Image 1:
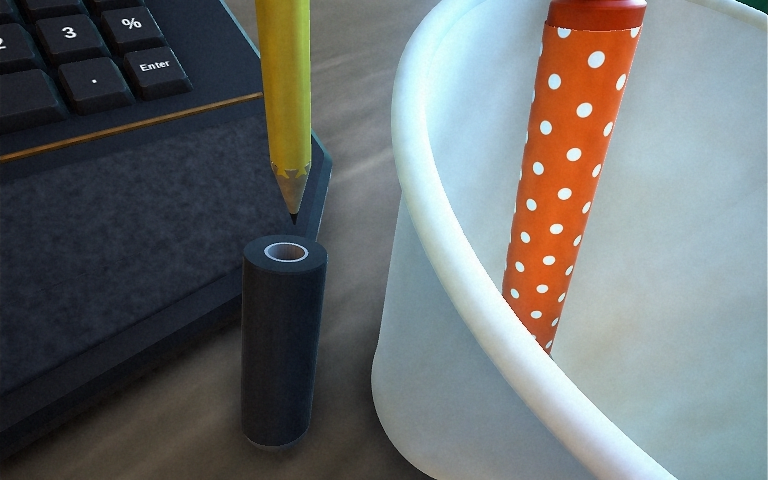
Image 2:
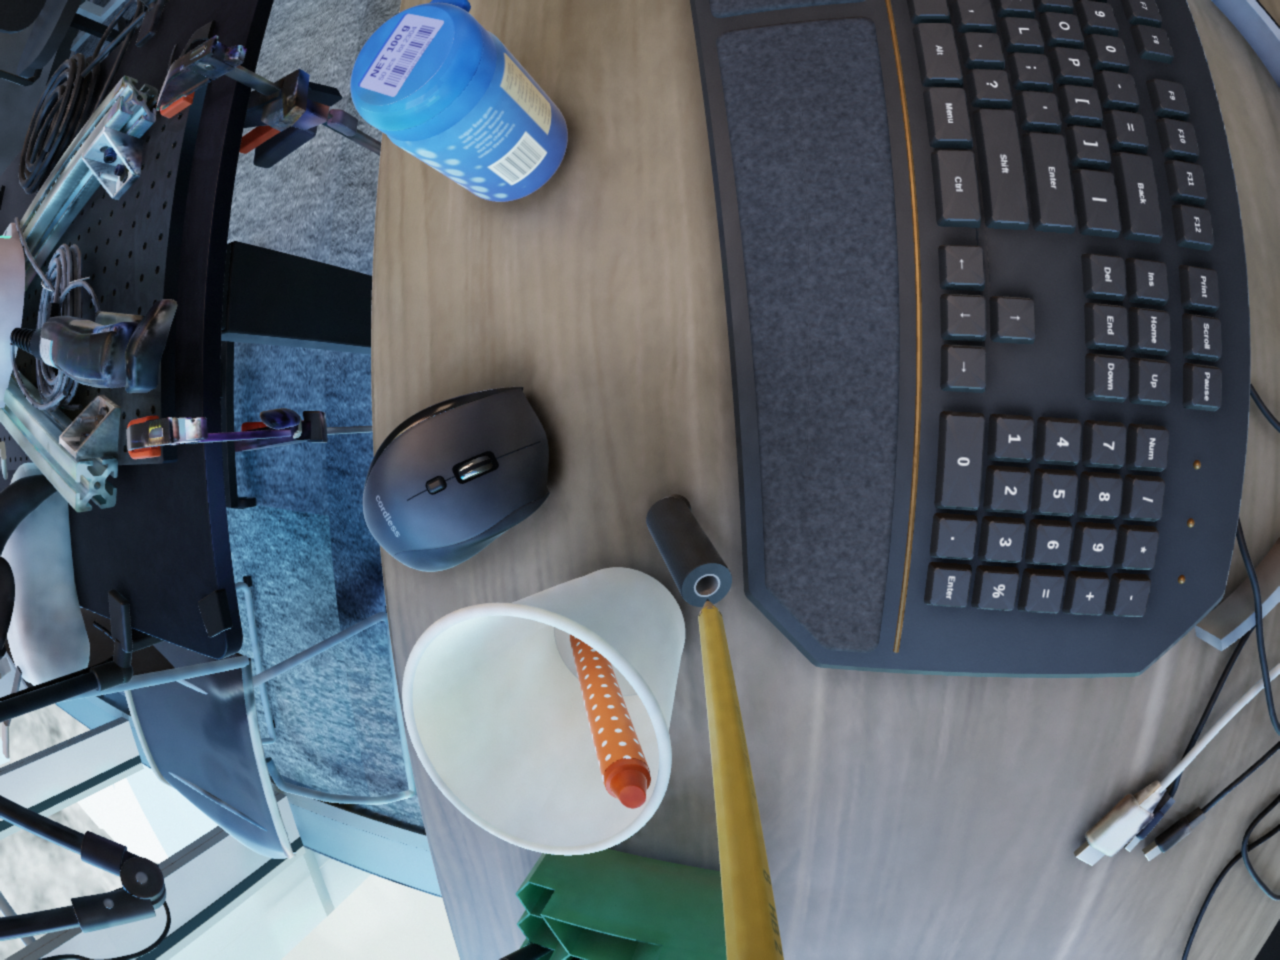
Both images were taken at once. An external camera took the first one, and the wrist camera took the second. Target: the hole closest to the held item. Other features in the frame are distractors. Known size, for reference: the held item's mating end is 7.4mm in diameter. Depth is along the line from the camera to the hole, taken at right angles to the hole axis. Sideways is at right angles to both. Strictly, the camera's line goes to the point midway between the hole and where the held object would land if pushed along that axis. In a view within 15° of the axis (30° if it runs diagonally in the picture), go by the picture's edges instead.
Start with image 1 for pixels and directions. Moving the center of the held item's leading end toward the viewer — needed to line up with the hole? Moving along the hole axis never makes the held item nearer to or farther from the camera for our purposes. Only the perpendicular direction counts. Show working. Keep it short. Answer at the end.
Image 1: leading end at [294, 224], hole at [286, 251]
Image 2: leading end at [707, 599], hole at [707, 585]
Let g be the gap along the axis, d the offset away from image 1's camera, and s the offset to the right in image 1
s ≈ 1.3 mm
In image 1 it looks 6.1 mm out along the axis: 0.89 g + 0.45 d = 6.1
In image 2 it looks -2.2 mm across the axis (right is positive): 0.51 d - 0.86 s = -2.2
Solving: g = 7.9 mm, d = -2.1 mm
Answer: No
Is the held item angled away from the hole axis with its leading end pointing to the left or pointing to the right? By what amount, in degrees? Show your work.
Leading end at [294, 224]
30 mm back along its center line: [287, 96]
If it were straight, that would be at [305, 77]
The difference has a component of 15.6 px to the left
At about 5.85 px/mm, that's 15.6 / 5.85 = 2.7 mm
Its rear end leans asin(2.7 / 30) = 5° that way, so its leading end points to the right
Answer: 5 degrees right
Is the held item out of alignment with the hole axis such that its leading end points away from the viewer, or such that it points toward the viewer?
Away
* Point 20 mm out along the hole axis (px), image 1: [292, 166]
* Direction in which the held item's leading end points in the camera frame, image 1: [-0.11, 0.68, 0.73]
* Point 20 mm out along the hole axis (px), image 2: [726, 619]
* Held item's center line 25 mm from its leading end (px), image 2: [711, 628]
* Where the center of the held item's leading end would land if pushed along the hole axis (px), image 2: [700, 586]
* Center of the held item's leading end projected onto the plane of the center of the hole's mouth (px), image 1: [292, 256]
